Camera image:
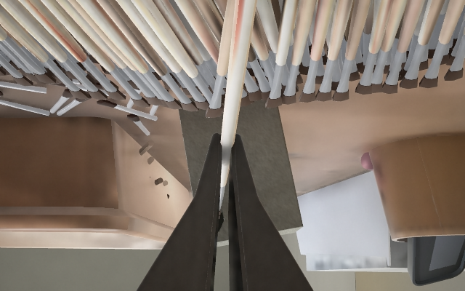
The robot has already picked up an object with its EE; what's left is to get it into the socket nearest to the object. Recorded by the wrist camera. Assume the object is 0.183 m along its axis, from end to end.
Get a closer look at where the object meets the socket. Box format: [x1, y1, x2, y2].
[160, 150, 260, 250]
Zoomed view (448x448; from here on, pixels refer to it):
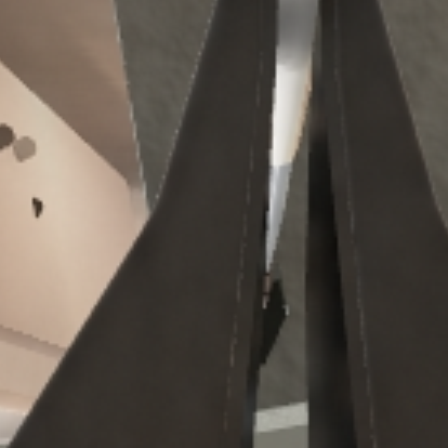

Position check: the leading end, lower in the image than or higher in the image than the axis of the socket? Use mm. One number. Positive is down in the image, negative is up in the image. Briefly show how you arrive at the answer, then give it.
Leading end at (259, 281), socket at (255, 314)
Gap along the axis ≈ 8.2 mm
Pushed straight in, it lands at (261, 290)
Its miss has a component of 24.2 px up in the image
Scale that way ≈ 9.71 px/mm
Offset = 24.2 / 9.71 = 2.5 mm
Final answer: -2.5

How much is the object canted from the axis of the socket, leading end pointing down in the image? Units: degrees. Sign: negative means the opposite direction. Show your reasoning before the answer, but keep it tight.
Leading end at (259, 281)
50 mm back along its center line: (282, 111)
If it were straight, that would be at (250, 209)
The difference has a component of 99.2 px up in the image
At about 12.18 px/mm, that's 99.2 / 12.18 = 8.1 mm
Its tail end leans asin(8.1 / 50) = 9° that way, so its leading end points down in the image
Final answer: 9

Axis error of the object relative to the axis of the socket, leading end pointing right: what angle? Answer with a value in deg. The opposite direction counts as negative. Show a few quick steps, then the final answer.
Leading end at (259, 281)
50 mm back along its center line: (282, 111)
If it were straight, that would be at (250, 209)
The difference has a component of 31.7 px right
At about 12.32 px/mm, that's 31.7 / 12.32 = 2.6 mm
Its tail end leans asin(2.6 / 50) = 3° that way, so its leading end points left
Final answer: -3

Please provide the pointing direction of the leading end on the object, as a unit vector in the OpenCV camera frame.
[-0.06, 0.39, 0.92]

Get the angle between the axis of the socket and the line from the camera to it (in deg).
6
